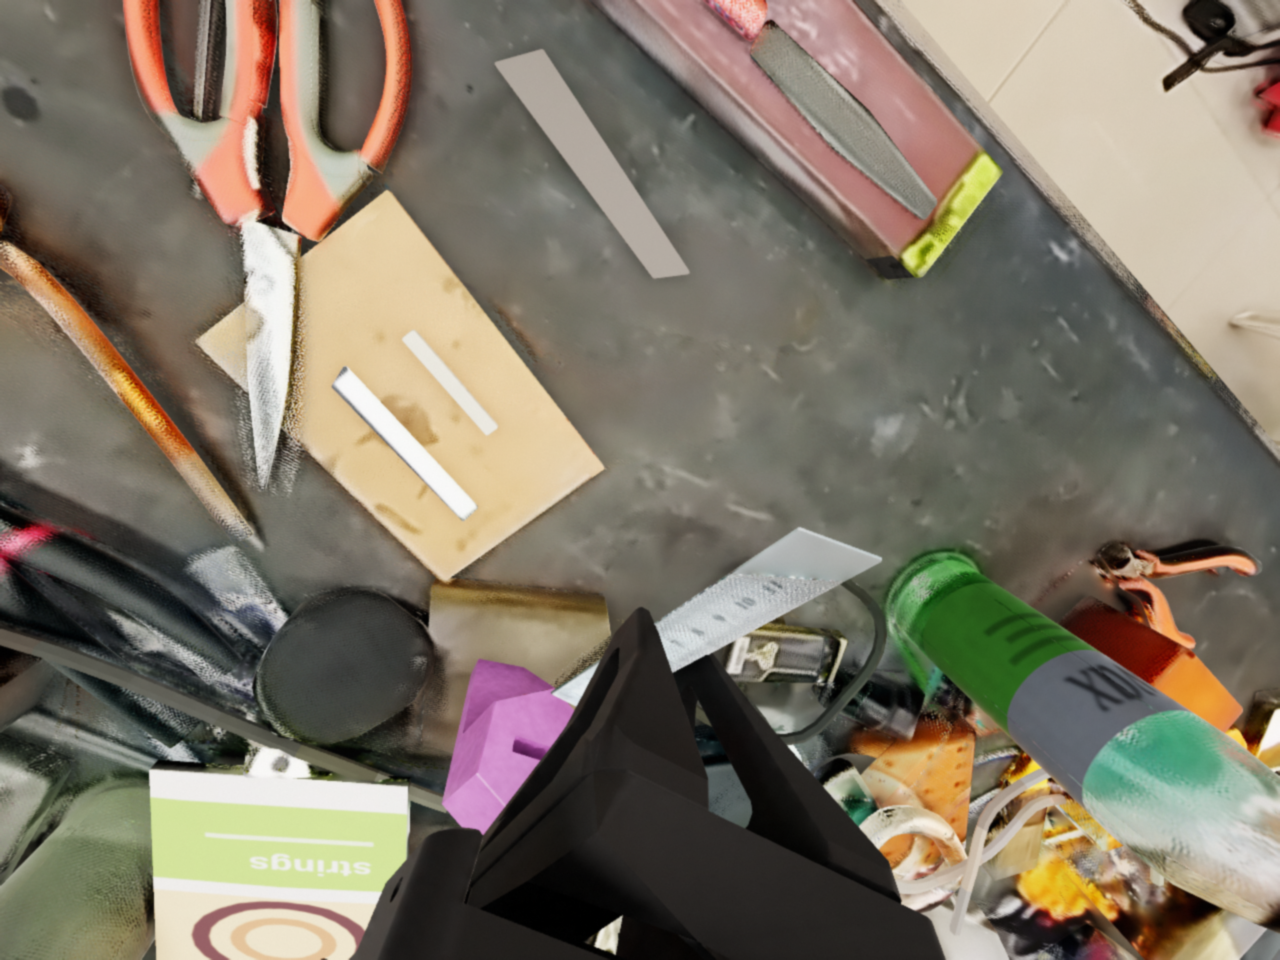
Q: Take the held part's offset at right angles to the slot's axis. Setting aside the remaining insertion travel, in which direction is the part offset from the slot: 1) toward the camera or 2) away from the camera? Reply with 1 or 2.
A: 2

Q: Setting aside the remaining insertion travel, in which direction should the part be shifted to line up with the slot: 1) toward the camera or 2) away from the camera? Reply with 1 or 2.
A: 1

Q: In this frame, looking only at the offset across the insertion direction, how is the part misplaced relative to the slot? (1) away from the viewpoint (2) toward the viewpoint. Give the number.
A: 1

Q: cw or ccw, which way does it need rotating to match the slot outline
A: ccw

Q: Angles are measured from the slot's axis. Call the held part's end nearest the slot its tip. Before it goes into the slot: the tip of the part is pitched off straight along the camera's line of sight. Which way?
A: Away from the lens

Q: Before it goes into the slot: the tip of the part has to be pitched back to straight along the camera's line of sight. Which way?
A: Toward the lens

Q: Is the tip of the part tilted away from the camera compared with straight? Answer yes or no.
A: yes

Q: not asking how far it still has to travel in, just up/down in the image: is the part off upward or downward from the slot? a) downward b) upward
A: b

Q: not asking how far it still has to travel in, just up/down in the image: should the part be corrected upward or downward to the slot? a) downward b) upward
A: a

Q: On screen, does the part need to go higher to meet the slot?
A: No

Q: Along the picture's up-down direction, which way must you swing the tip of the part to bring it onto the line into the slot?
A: Downward

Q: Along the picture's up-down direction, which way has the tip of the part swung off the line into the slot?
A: Upward
